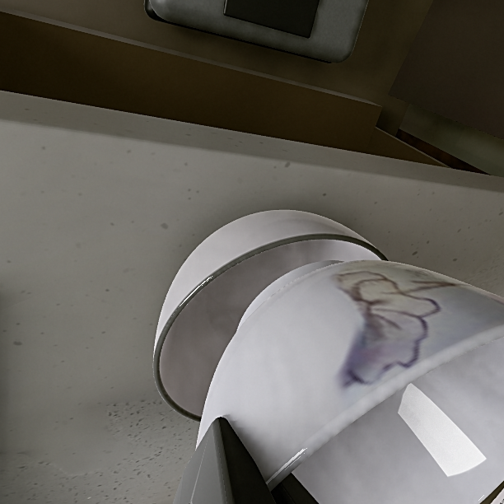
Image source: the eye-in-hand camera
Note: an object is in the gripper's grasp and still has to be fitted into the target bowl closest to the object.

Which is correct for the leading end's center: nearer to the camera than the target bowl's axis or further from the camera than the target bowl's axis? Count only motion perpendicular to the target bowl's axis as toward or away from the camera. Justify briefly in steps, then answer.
Leading end at [306, 320], target bowl at [289, 342]
Gap along the axis ≈ 8.0 mm
Pushed straight in, it lands at [299, 305]
Its miss has a component of 28.4 px nearer to the camera
Scale that way ≈ 1.51 px/mm
Offset = 28.4 / 1.51 = 18.8 mm
So: Nearer
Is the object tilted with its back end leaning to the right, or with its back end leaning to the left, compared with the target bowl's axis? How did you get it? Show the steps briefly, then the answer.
Leading end at [306, 320]
50 mm back along its center line: [390, 460]
If it were straight, that would be at [382, 465]
The difference has a component of 9.5 px to the right
At about 3.77 px/mm, that's 9.5 / 3.77 = 2.5 mm
Its back end leans asin(2.5 / 50) = 3° that way, so its leading end points to the left
So: Right
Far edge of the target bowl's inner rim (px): [318, 398]
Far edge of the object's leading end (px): [323, 358]
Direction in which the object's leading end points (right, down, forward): [-0.38, -0.43, 0.82]
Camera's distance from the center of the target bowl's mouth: 16.3 cm
